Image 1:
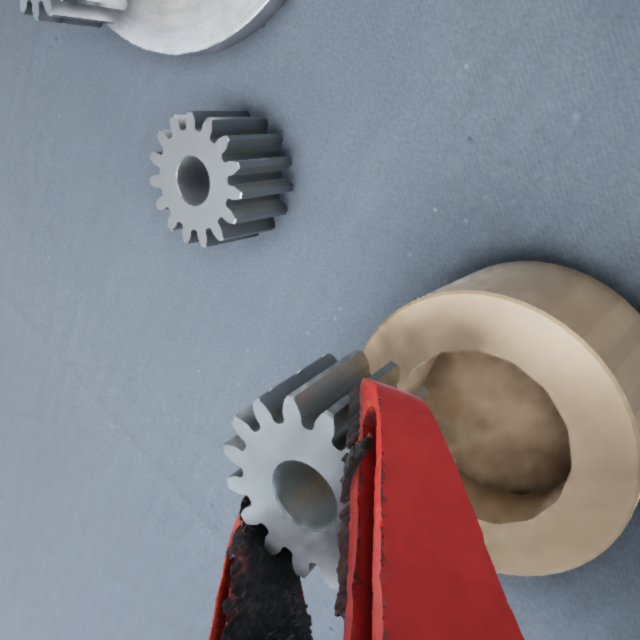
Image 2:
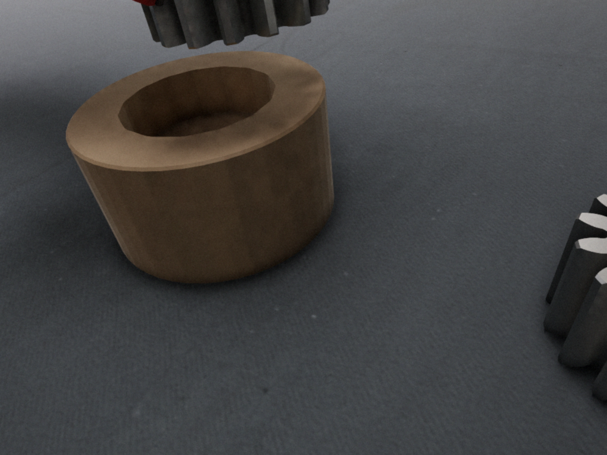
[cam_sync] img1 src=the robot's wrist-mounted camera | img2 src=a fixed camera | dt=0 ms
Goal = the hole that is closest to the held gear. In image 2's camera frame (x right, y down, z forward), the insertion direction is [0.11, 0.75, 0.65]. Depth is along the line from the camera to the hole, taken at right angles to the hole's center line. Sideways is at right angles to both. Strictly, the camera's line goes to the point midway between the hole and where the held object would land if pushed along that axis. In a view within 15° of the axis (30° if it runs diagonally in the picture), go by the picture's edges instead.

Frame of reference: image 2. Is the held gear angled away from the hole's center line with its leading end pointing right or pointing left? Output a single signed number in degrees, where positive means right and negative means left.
2
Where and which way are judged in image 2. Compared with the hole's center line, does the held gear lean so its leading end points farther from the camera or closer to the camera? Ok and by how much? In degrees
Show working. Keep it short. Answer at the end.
If it were straight, the held gear would be seen about 75° from end-on
It's seen about 79° from end-on
Its back end leans 79 - 75 = 4° farther from the camera, so its leading end points closer to the camera
Answer: 4° closer
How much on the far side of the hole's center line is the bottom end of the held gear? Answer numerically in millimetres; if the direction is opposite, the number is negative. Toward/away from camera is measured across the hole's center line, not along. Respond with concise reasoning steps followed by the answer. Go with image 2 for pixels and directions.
Image 2: leading end at (242, 20), hole at (197, 97)
Image 1: leading end at (368, 437), hole at (475, 438)
Let g be the gap along the axis, d the offset away from image 2's camera, and s the offset to the right in image 2
s ≈ 15.5 mm
In image 2 it looks 14.7 mm out along the axis: 0.93 g + 0.38 d - 0.02 s = 14.7
In image 1 it looks -16.0 mm across the axis (down is positive): 0.8 d - 0.61 s = -16.0
Solving: g = 19.5 mm, d = -8.2 mm
Answer: -8.2
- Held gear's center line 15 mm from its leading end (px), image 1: (332, 470)
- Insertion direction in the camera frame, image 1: [0.60, -0.25, 0.76]
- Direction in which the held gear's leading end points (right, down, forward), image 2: [0.15, 0.79, 0.60]
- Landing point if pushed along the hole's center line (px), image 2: (256, 98)
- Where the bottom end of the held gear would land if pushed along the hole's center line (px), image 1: (411, 406)
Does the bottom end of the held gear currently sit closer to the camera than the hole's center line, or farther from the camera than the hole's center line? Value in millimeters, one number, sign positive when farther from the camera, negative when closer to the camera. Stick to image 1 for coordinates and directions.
8.6
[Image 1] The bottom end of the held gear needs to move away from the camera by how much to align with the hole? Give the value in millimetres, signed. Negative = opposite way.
-8.6
